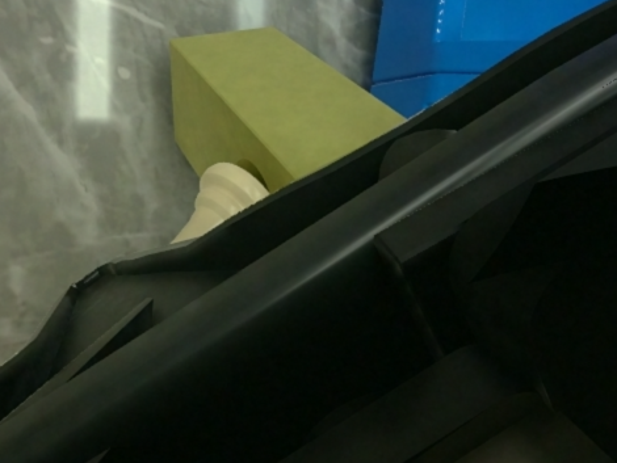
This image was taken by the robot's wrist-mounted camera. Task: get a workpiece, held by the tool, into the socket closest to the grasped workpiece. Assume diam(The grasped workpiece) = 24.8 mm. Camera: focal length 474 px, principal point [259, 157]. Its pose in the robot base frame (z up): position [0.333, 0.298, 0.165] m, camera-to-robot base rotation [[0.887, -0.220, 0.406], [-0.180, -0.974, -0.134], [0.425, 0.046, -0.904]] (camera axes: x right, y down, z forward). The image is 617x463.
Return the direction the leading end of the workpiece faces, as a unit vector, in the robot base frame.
[0.90, 0.36, -0.23]

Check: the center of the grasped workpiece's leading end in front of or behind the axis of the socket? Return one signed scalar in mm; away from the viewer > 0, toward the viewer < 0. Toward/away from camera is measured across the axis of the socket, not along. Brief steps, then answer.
Leading end at [245, 200], socket at [253, 205]
Gap along the axis ≈ 6.4 mm
Pushed straight in, it lands at [267, 194]
Its miss has a component of 17.3 px toward the viewer
Scale that way ≈ 1.42 px/mm
Offset = 17.3 / 1.42 = 12.2 mm
Final answer: -12.2

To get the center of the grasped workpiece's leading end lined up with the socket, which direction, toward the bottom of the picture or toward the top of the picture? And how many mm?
Down, 1.9 mm

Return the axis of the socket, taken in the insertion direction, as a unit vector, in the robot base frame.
[1.00, 0.00, 0.00]

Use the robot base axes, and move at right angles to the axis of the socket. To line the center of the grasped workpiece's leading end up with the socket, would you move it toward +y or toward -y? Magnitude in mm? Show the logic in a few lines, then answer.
Move toward the bottom of the picture ≈ 1.9 mm, along [0.00, -0.97, 0.24]
Move away from the viewer ≈ 12.1 mm, along [0.00, -0.24, -0.97]
y: 1.9 × -0.97 + 12.1 × -0.24 = -4.7 mm
Final answer: -y, 4.7 mm

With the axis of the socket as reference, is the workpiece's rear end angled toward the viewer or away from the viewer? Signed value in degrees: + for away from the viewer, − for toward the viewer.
-8
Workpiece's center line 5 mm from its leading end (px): [232, 212]
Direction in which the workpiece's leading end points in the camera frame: [0.64, -0.56, 0.52]
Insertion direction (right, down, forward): [0.89, -0.22, 0.41]
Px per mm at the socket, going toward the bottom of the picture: 3.6
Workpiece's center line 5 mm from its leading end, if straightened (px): [227, 205]
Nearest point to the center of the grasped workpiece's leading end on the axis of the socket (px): [232, 211]
